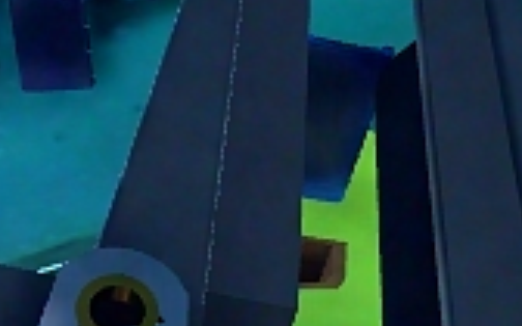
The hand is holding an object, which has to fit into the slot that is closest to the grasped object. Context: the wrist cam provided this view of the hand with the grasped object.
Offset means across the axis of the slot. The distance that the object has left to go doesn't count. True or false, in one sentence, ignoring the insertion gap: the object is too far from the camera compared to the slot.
True, it is too far from the camera.
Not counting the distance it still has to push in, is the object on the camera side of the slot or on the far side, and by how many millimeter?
On the far side, 4.2 mm.
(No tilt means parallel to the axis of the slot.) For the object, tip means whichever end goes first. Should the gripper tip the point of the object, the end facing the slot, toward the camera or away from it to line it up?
Away from it
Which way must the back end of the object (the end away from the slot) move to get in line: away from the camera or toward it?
Toward it
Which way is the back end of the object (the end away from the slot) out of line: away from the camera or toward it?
Away from the camera
